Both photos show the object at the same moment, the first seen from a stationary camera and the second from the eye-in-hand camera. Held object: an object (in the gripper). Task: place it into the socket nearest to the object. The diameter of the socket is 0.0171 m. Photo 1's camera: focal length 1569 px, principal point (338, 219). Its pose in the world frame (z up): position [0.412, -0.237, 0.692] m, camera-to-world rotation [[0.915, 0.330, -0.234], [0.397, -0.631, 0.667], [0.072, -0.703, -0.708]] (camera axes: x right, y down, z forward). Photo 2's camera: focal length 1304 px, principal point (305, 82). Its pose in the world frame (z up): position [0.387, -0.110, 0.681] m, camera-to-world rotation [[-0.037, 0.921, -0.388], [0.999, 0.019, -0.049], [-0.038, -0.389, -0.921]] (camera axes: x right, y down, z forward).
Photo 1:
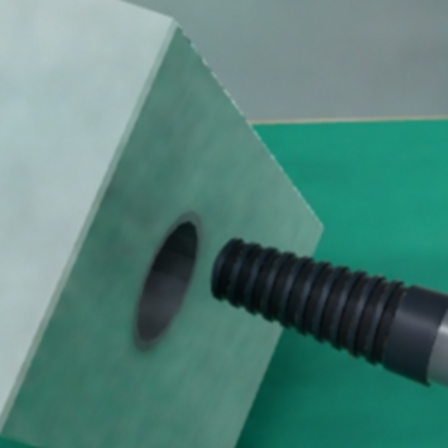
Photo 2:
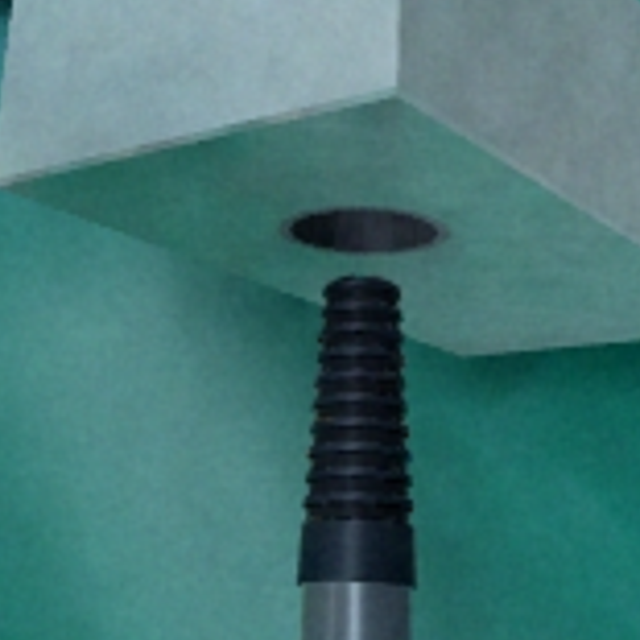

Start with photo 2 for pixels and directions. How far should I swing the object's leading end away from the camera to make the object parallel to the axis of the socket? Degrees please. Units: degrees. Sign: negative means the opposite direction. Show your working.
If it were straight, the object would be seen about 76° from end-on
It's seen about 73° from end-on
Its tail end leans 76 - 73 = 3° nearer to the camera, so its leading end points further from the camera
Answer: -3

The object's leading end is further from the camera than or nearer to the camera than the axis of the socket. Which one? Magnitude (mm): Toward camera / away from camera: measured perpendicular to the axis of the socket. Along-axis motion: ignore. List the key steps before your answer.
Photo 2: leading end at (362, 282), socket at (363, 232)
Photo 1: leading end at (220, 266), socket at (168, 281)
Let g be the gap along the axis, d the offset away from photo 2's camera, and s the offset to the right in photo 2
s ≈ -0.1 mm
In photo 2 it looks 5.4 mm out along the axis: 0.96 g + 0.28 d = 5.4
In photo 1 it looks -4.2 mm across the axis (down is positive): 0.63 d - 0.78 s = -4.2
Solving: g = 7.6 mm, d = -6.8 mm
Answer: Nearer, 6.8 mm
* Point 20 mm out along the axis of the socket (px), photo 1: (303, 333)
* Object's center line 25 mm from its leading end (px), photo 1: (398, 326)
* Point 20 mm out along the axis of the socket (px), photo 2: (360, 407)
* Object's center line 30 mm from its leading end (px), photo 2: (357, 576)
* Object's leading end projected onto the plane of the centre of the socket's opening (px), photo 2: (363, 214)
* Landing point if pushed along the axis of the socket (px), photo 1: (167, 246)
